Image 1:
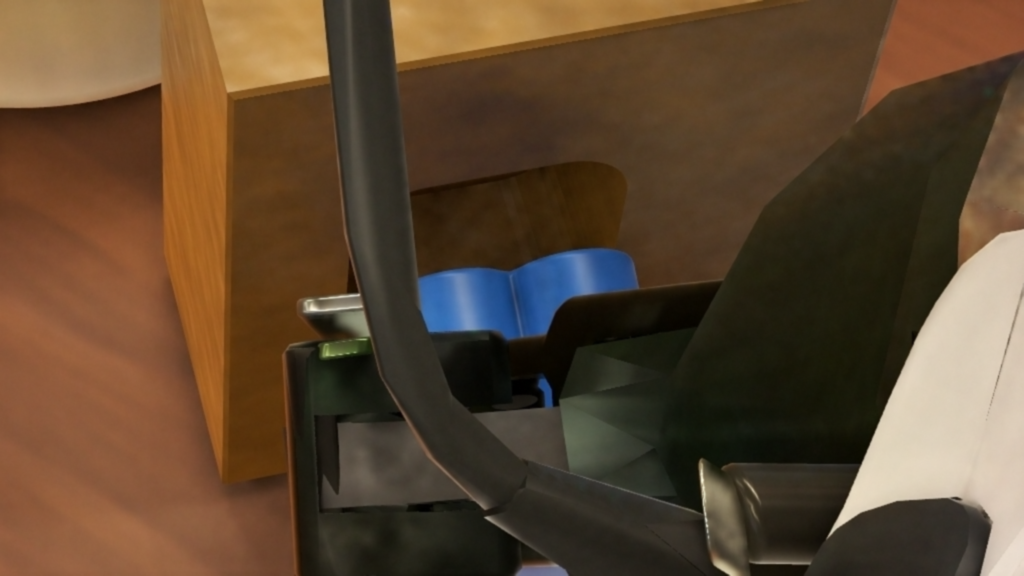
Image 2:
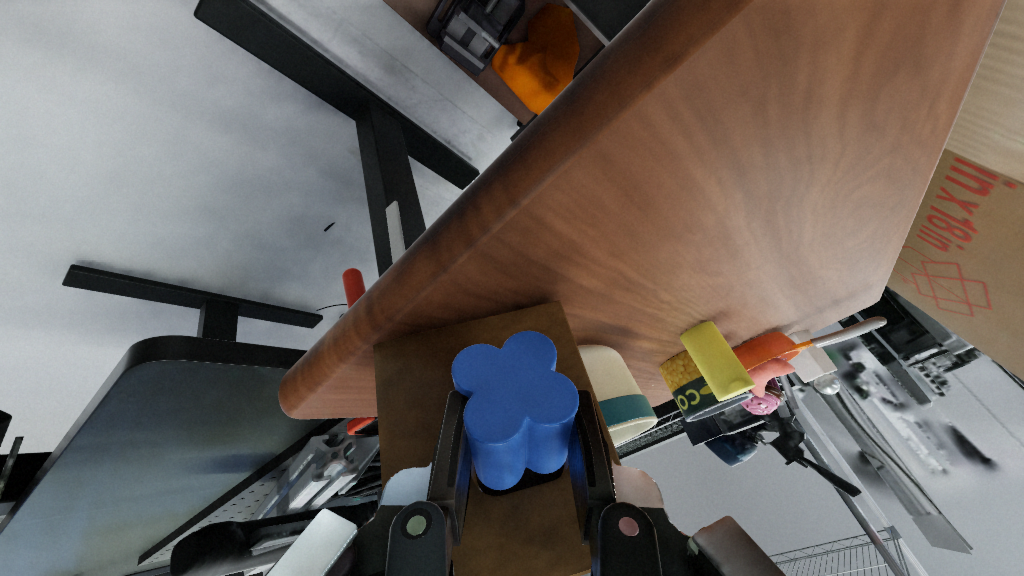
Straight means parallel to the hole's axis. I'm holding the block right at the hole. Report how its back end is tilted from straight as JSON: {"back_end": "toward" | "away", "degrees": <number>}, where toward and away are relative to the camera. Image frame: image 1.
{"back_end": "away", "degrees": 11.4}

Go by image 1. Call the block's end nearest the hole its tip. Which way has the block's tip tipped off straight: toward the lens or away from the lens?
Toward the lens, by 11.4°.

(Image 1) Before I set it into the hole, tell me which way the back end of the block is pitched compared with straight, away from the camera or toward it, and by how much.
Away from the camera by 11.4°

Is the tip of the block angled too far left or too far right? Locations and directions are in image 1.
Too far right

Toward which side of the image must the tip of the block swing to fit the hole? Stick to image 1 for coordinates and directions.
Left

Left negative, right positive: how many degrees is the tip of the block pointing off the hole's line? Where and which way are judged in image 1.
5.8°

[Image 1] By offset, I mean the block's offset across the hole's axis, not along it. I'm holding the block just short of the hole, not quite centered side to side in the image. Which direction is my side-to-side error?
Rightward.

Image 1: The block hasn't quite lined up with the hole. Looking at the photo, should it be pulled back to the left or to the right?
It should be pulled back to the left.

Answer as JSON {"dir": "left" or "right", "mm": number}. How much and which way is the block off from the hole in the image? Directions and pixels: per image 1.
{"dir": "right", "mm": 0.8}

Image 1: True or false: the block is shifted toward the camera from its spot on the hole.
True

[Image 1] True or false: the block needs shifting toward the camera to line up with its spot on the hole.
False
